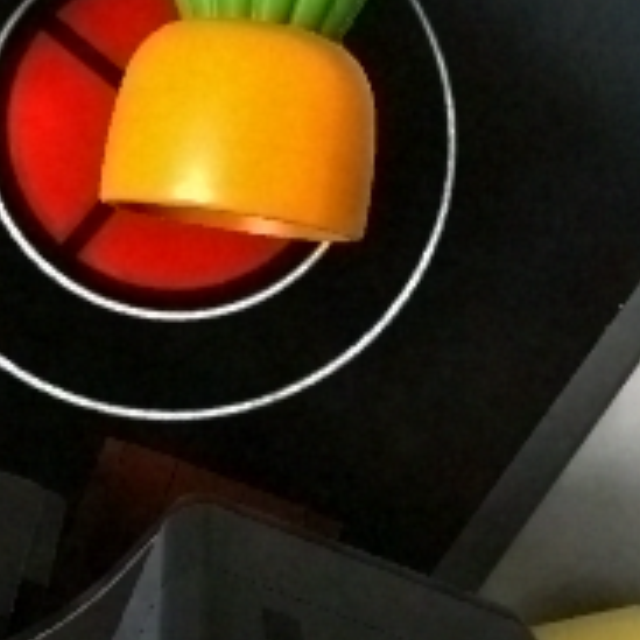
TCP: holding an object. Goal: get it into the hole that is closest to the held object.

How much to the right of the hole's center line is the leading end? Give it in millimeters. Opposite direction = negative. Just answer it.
4.4

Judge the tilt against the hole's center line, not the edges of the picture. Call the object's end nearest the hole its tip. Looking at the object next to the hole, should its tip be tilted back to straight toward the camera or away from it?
Its tip should be tilted back toward the camera.

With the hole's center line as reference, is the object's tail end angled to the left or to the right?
Left

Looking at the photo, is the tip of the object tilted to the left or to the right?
To the right.

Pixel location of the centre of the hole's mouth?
x=231, y=221

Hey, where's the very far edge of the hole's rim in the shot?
x=232, y=228

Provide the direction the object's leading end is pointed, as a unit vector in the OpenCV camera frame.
[0.35, -0.91, 0.24]

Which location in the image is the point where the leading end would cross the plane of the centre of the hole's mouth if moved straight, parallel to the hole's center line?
x=265, y=219
